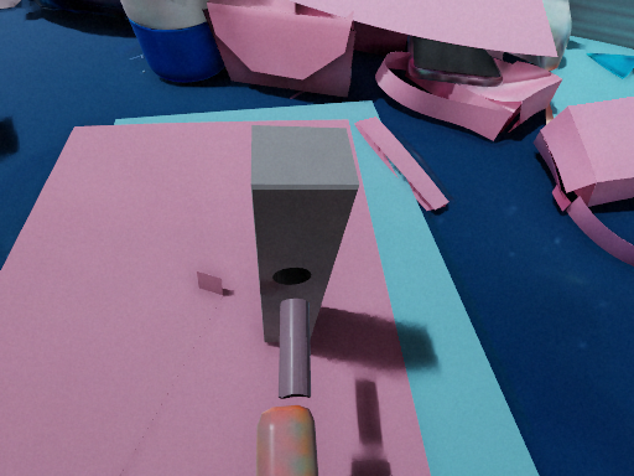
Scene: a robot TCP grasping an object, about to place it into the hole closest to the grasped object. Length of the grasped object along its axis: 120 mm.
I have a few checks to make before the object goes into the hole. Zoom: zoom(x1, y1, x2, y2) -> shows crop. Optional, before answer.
zoom(210, 240, 390, 420)
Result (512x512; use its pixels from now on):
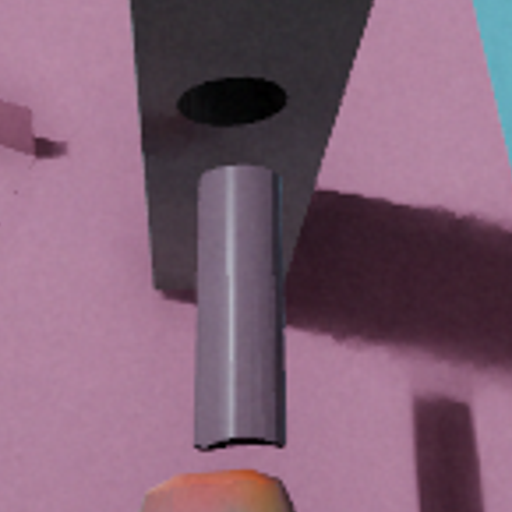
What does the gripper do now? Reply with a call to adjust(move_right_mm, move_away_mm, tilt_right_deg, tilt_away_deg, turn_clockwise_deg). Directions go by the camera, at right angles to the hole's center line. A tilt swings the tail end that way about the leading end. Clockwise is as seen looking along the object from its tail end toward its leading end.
adjust(-0.2, -2.6, 1, -1, 0)
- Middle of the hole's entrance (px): (232, 102)
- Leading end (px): (239, 178)
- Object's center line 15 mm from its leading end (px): (245, 322)
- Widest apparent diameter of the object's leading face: 82 px
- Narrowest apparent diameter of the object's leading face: 29 px
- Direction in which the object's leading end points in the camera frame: [-0.07, -0.85, 0.53]
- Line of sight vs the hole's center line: 63 degrees
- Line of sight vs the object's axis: 69 degrees
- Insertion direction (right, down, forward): [-0.10, -0.83, 0.55]
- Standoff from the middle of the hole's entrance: 7.9 mm
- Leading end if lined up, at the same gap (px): (237, 169)
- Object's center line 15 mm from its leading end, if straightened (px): (249, 321)
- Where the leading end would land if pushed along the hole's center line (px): (235, 113)
